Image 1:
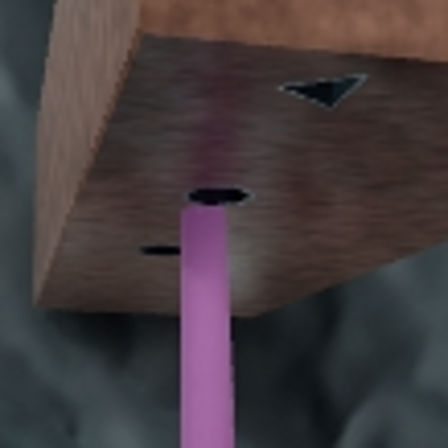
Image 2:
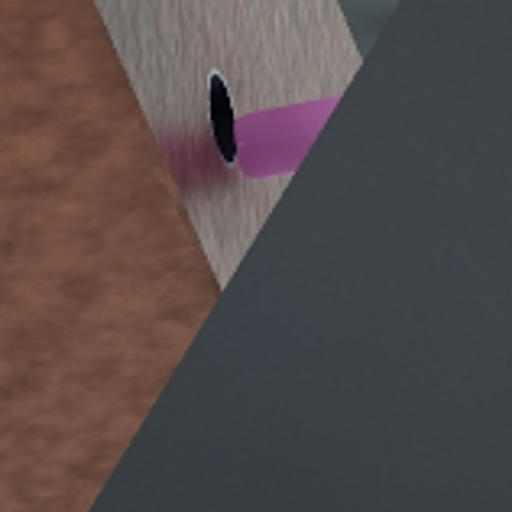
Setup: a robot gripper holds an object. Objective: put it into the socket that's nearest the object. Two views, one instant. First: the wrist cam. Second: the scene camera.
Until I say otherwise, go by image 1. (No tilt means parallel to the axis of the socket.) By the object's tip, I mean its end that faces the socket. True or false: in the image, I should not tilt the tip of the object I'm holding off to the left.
True

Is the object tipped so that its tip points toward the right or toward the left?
Its tip points toward the left.

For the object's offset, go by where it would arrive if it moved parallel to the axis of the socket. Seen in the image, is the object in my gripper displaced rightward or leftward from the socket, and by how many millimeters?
Leftward, 2 mm

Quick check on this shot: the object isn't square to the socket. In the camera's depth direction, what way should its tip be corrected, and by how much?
Away from the camera, 4°

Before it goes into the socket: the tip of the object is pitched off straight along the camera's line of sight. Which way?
Toward the lens

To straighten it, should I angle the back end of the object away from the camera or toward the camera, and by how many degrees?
Toward the camera, 4 degrees

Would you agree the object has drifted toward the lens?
No
